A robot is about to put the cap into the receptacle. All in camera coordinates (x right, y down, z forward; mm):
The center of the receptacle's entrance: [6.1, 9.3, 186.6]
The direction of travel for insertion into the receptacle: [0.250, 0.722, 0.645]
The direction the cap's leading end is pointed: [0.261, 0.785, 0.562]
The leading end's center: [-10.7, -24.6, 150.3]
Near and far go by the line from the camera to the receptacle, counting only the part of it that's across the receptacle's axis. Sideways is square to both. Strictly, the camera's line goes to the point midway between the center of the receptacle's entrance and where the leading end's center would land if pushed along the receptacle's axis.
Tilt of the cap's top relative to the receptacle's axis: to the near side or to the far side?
far side
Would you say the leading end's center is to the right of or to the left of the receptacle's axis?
left
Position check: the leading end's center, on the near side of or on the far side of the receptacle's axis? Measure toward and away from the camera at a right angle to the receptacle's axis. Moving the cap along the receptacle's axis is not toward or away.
near side
